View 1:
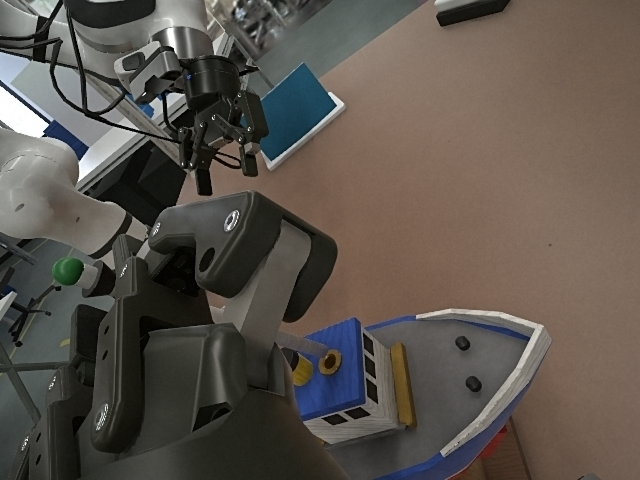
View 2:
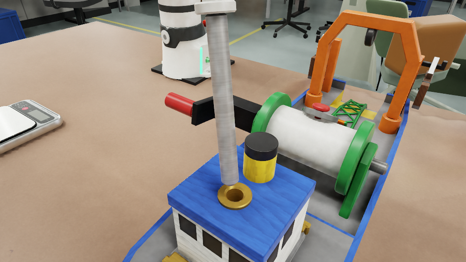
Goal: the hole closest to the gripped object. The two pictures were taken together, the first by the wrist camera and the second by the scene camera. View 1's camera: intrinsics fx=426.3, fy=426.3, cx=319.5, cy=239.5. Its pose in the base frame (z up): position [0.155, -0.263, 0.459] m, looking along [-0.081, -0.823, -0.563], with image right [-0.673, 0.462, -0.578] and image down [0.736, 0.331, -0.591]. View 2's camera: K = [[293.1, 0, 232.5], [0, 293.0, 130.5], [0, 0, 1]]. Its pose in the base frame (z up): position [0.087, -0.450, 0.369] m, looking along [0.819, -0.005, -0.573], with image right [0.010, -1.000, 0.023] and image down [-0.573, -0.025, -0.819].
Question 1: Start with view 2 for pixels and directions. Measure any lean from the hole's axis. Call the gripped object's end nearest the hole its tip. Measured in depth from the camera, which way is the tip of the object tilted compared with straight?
Toward the camera
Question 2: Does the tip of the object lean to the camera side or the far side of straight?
It leans to the camera side, by 13°.
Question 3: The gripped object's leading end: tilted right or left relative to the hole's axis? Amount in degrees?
6° right
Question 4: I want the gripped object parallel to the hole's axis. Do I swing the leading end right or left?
Left
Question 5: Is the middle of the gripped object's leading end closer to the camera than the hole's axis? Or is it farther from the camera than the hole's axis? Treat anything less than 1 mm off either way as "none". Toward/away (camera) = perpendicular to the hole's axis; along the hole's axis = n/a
Closer
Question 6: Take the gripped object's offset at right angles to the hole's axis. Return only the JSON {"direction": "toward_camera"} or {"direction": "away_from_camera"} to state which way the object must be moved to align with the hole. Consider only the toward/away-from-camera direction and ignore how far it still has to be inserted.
{"direction": "away_from_camera"}
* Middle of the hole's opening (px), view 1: (329, 361)
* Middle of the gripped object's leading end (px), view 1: (325, 352)
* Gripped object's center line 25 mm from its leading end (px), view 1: (295, 342)
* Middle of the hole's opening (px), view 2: (234, 193)
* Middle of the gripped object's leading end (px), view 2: (230, 183)
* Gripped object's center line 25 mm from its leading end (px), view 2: (226, 132)
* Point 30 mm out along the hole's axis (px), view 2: (236, 144)
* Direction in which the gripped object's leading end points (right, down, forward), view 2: [0.07, 0.92, 0.37]
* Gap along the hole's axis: 10.4 mm
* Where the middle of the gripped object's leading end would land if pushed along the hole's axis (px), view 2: (230, 199)
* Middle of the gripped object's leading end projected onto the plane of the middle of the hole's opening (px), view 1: (334, 359)
